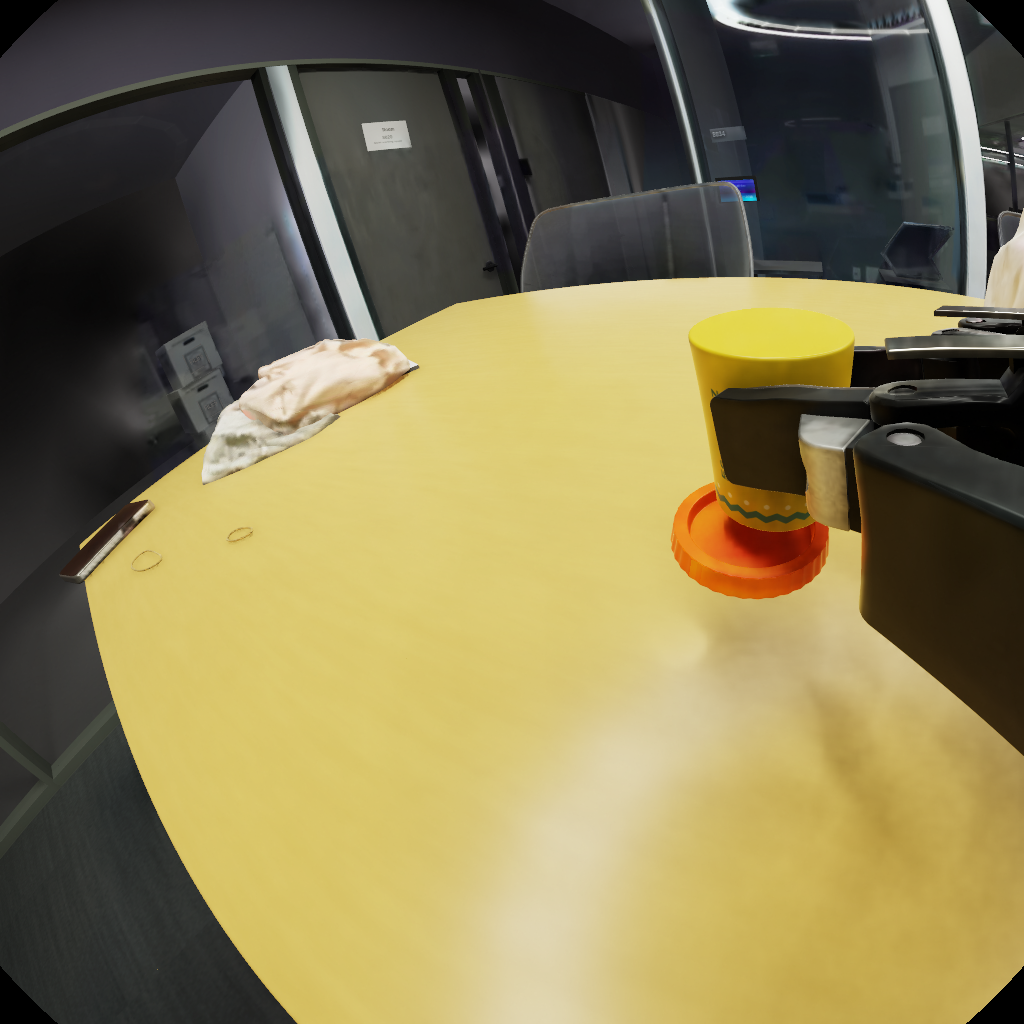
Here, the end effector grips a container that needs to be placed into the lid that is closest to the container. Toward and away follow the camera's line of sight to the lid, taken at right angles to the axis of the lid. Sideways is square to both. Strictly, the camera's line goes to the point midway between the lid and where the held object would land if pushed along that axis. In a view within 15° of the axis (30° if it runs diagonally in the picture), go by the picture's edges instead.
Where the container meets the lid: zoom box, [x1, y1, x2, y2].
[560, 220, 980, 640]
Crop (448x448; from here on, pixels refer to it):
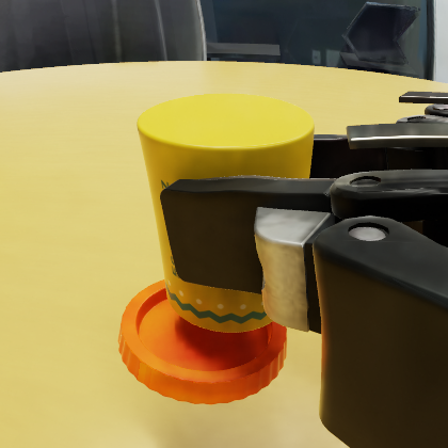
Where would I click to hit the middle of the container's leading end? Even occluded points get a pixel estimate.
[227, 292]
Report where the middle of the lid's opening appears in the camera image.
[204, 321]
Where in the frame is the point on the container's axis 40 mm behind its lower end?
[227, 152]
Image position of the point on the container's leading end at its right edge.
[287, 295]
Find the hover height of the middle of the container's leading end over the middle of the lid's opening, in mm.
8 mm
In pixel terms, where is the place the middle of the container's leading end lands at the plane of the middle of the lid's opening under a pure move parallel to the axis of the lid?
[225, 314]
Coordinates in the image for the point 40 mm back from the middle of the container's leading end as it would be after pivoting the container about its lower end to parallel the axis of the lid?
[230, 151]
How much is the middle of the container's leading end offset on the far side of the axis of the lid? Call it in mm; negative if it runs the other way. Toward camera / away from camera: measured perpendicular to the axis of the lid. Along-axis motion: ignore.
+4
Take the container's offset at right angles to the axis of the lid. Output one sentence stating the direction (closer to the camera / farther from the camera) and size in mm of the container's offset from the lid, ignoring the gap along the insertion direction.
The container is 4 mm farther from the camera.
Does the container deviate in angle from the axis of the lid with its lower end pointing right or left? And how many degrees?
Right, 1 degree
